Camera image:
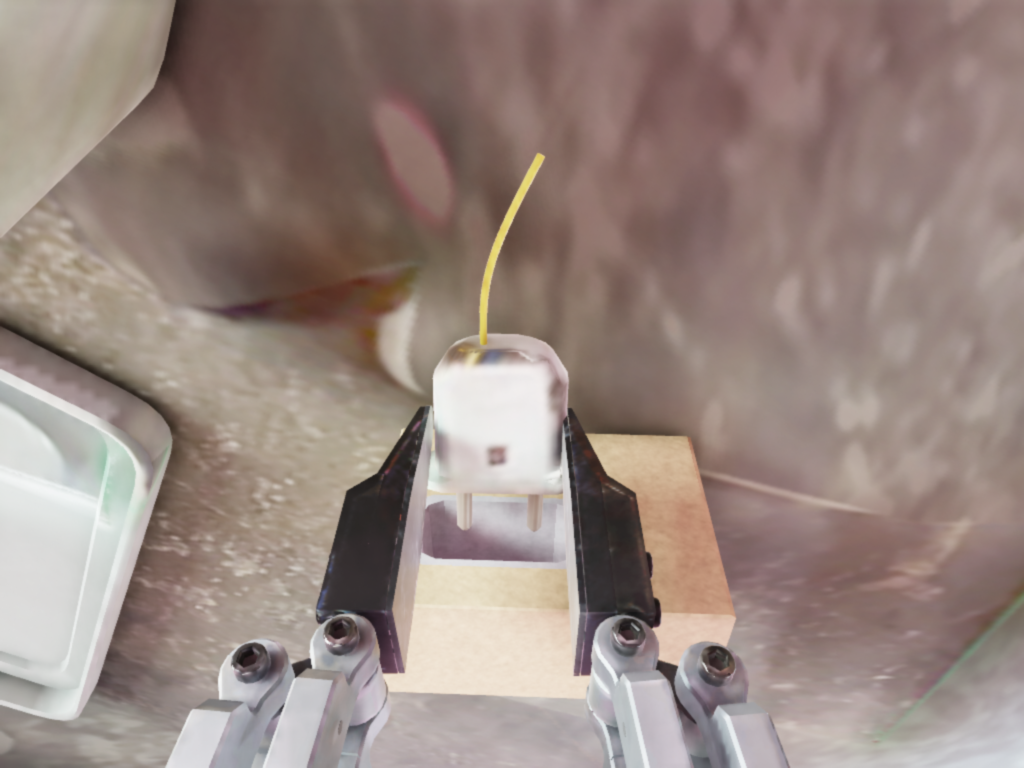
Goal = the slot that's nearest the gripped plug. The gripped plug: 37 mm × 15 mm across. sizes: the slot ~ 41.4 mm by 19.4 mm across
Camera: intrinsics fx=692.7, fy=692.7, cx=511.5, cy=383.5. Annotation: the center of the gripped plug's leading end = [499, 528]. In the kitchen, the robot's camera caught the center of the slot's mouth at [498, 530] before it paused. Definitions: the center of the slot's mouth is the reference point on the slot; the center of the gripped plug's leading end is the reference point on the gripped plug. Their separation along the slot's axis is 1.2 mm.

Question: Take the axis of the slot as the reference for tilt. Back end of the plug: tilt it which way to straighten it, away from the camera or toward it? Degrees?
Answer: Toward the camera, 8.3°

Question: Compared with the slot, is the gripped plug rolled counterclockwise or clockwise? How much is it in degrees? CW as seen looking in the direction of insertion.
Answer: counterclockwise, 1.4°

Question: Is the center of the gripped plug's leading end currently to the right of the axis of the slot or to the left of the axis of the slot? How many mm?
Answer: 0 mm

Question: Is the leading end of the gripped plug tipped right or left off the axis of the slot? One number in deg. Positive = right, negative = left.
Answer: -0.6

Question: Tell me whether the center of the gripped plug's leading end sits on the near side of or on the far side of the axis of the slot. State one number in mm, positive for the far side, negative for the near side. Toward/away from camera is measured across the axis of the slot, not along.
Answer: -1
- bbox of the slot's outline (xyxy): [416, 500, 579, 562]
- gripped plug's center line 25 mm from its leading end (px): [500, 447]
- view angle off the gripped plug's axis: 49.0°
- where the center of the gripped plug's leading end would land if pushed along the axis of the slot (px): [499, 531]
